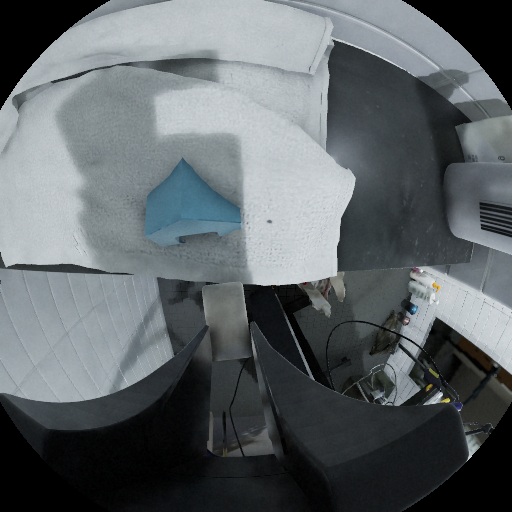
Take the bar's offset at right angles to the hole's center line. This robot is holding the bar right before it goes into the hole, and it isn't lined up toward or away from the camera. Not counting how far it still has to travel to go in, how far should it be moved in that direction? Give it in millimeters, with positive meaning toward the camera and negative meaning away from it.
+3.9 mm
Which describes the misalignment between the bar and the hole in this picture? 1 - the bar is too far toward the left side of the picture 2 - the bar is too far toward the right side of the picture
2
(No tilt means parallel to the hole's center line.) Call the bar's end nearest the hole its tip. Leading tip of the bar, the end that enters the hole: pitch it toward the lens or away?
Toward the lens
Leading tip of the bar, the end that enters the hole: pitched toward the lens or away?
Away
